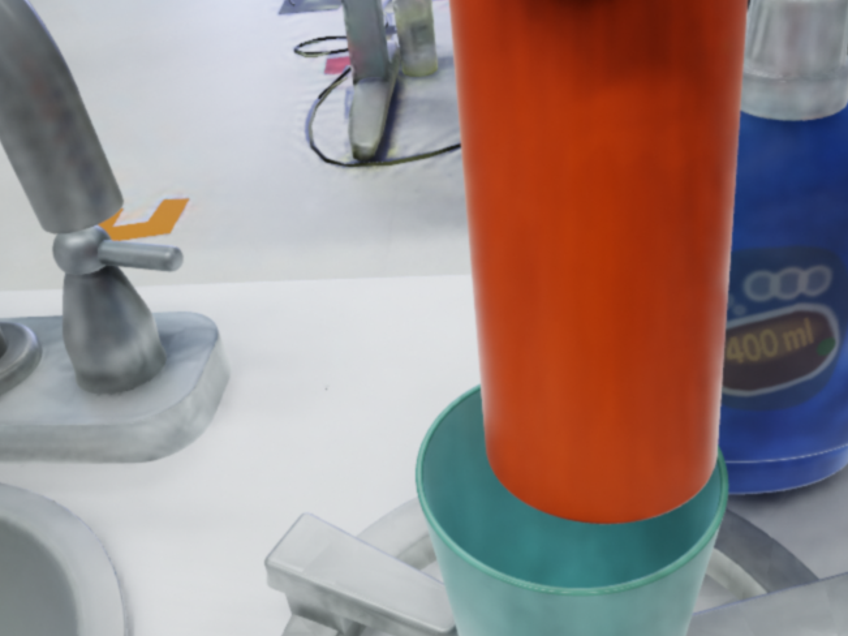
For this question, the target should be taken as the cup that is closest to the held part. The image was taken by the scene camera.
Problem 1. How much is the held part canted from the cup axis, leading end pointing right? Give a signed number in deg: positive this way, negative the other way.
+1
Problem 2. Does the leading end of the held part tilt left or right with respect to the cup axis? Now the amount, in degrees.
right, 1°
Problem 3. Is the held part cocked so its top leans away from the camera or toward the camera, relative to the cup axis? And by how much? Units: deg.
away, 6°
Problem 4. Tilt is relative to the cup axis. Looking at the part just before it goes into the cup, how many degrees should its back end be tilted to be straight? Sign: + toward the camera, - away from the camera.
+6°
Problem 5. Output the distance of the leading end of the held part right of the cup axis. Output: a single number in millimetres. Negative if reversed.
+5
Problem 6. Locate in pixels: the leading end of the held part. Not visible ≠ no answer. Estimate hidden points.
(598, 447)
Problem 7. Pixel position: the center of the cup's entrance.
(567, 463)
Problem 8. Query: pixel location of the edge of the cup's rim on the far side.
(570, 369)
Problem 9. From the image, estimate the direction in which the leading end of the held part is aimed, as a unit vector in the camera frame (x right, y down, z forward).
[0.10, 0.87, 0.49]
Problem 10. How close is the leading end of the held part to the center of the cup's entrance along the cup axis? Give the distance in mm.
3 mm
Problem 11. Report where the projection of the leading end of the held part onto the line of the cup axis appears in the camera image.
(567, 447)
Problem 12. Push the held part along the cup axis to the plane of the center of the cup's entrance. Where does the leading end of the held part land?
(598, 463)
